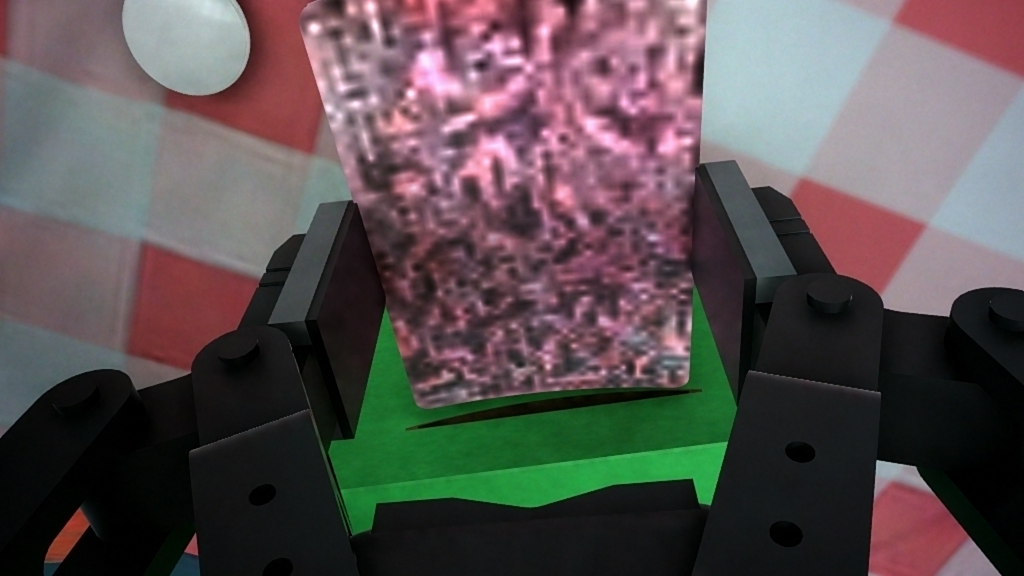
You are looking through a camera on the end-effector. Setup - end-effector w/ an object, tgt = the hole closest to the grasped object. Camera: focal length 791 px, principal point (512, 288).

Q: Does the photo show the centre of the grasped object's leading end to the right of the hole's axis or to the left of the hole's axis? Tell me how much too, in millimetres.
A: Right, 1 mm
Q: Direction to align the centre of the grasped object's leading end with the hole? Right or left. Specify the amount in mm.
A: Left, 1 mm
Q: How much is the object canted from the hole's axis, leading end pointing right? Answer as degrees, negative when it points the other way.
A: -2.4
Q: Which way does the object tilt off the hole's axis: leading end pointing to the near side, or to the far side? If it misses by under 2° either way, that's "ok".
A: Far side
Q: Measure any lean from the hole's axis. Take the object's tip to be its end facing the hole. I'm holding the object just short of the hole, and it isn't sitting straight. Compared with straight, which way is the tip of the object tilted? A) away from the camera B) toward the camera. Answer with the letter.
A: A
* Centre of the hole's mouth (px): (550, 405)
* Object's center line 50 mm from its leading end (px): (526, 202)
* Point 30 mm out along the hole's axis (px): (526, 283)
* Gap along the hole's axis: 3 mm
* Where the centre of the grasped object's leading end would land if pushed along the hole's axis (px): (553, 404)
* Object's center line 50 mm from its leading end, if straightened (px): (508, 174)
